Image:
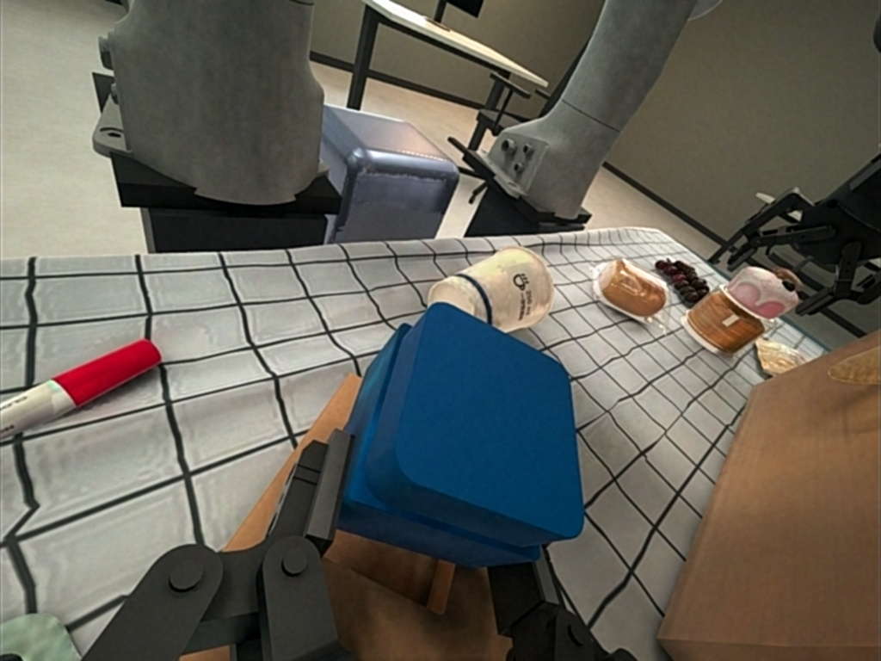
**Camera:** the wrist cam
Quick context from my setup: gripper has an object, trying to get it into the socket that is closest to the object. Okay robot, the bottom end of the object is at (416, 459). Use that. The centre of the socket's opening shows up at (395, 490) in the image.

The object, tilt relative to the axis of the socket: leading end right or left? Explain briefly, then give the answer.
Leading end at (416, 459)
50 mm back along its center line: (488, 414)
If it were straight, that would be at (467, 387)
The difference has a component of 20.7 px right
At about 2.96 px/mm, that's 20.7 / 2.96 = 7.0 mm
Its upper end leans asin(7.0 / 50) = 8° that way, so its leading end points left
=> left
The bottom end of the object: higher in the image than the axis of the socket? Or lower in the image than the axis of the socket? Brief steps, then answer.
Leading end at (416, 459), socket at (395, 490)
Gap along the axis ≈ 15.7 mm
Pushed straight in, it lands at (404, 475)
Its miss has a component of 15.9 px up in the image
Scale that way ≈ 2.34 px/mm
Offset = 15.9 / 2.34 = 6.8 mm
=> higher
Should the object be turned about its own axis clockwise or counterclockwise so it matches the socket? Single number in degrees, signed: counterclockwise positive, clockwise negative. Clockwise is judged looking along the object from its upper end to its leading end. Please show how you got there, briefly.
Across its leading end, its midline runs from (343, 431) to (480, 483)
Matched to the socket, that would run from (350, 417) to (478, 498)
So it's rolled about 12° counterclockwise
=> -12
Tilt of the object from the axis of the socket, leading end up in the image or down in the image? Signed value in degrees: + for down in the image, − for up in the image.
-9
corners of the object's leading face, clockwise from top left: (367, 365), (485, 417), (474, 569), (311, 522)
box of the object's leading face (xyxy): [311, 365, 485, 569]
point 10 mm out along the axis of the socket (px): (403, 480)
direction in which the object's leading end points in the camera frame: [-0.49, 0.52, 0.70]
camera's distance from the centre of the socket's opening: 16.5 cm
